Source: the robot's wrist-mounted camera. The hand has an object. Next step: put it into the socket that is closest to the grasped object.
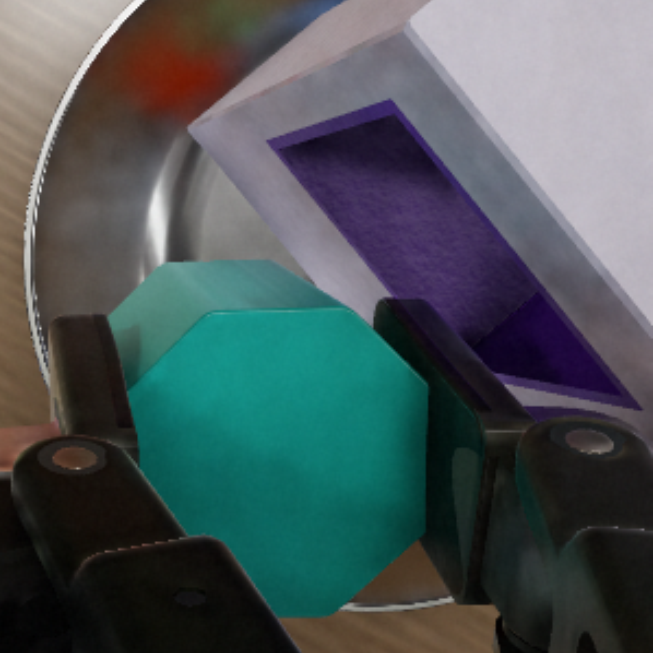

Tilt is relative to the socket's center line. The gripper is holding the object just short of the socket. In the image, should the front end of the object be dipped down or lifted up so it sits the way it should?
down

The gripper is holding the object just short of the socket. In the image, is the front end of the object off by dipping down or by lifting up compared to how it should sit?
up

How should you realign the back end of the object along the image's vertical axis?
Tilt it up

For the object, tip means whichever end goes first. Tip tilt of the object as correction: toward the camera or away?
As correction, the tip should be tilted 9.7° away from the camera.

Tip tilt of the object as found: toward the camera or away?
As found, the tip is tilted 9.7° toward the camera.
